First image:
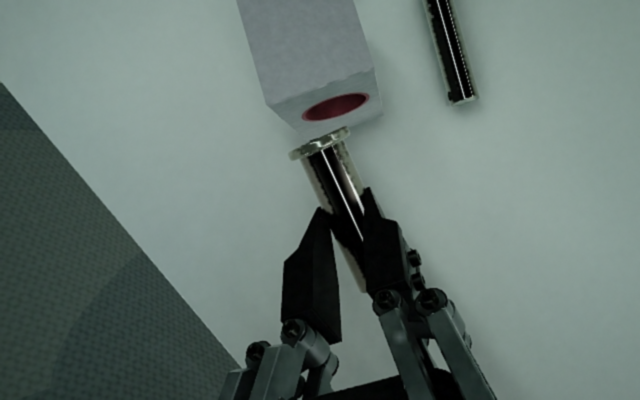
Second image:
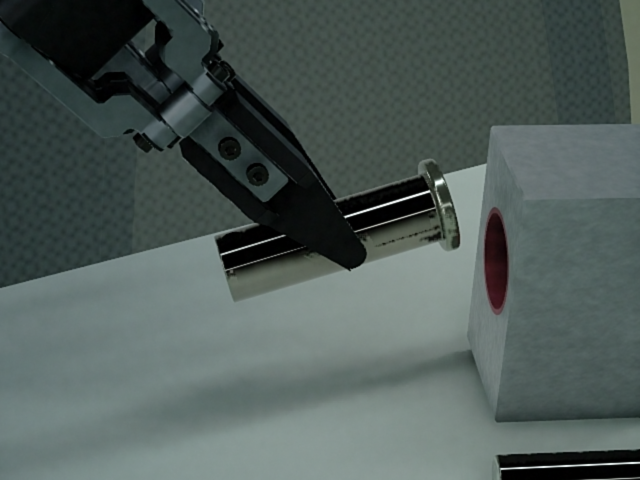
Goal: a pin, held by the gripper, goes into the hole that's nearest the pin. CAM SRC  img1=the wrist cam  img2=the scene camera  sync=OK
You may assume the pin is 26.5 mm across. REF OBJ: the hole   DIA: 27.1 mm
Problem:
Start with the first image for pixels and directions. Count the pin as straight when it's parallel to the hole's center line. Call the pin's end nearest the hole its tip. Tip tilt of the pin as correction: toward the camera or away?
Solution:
As correction, the tip should be tilted 14° away from the camera.
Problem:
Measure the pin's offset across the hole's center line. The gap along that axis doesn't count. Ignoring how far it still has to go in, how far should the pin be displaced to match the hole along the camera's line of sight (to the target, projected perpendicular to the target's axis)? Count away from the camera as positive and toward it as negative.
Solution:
+12.2 mm
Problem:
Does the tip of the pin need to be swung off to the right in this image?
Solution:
Yes.
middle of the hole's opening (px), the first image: (335, 107)
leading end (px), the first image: (316, 138)
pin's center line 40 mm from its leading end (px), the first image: (356, 228)
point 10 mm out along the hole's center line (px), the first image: (342, 129)
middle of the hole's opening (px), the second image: (495, 261)
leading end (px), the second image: (445, 203)
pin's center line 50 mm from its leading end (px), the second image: (274, 254)
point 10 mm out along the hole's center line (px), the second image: (460, 261)
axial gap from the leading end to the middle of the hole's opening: 13.5 mm
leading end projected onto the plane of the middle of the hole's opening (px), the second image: (493, 202)
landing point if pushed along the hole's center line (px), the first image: (307, 107)
